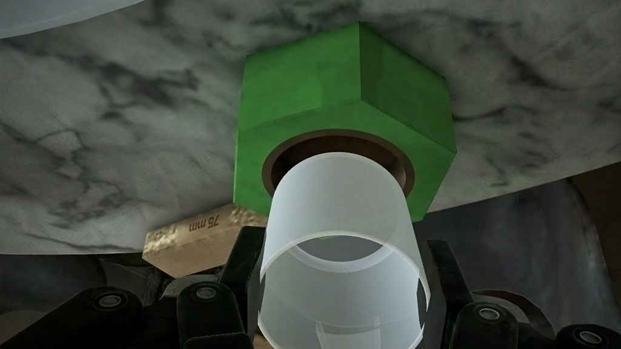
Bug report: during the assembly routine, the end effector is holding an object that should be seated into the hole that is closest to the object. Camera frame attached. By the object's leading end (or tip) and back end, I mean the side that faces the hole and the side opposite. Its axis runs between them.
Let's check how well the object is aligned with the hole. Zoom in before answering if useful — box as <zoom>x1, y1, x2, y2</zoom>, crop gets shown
<zoom>200, 39, 510, 349</zoom>
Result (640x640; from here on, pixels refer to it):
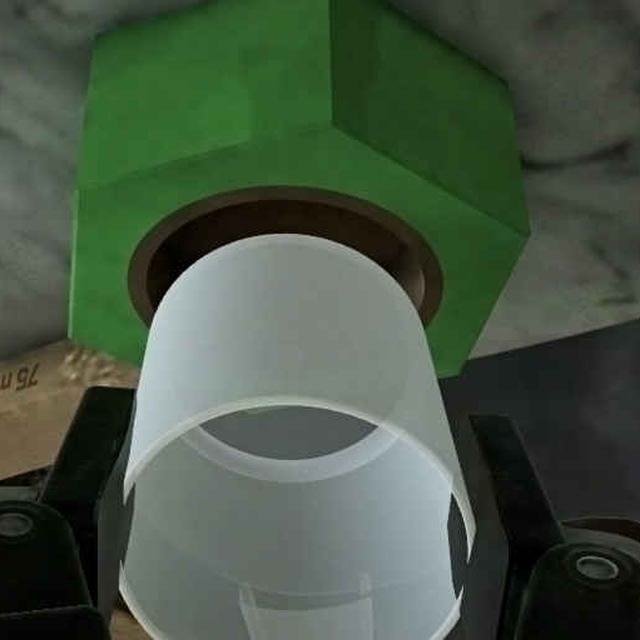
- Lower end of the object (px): x=287, y=356
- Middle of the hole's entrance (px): x=284, y=291
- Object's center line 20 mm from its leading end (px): x=287, y=427
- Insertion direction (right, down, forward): [0.03, -0.80, 0.60]
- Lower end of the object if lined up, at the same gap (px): x=284, y=356
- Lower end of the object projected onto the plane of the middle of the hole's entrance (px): x=287, y=292
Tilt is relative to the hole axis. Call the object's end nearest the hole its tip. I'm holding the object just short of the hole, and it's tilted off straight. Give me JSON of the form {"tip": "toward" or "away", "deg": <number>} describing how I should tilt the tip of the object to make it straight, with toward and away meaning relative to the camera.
{"tip": "toward", "deg": 26}
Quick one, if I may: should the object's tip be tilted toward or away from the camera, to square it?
Toward
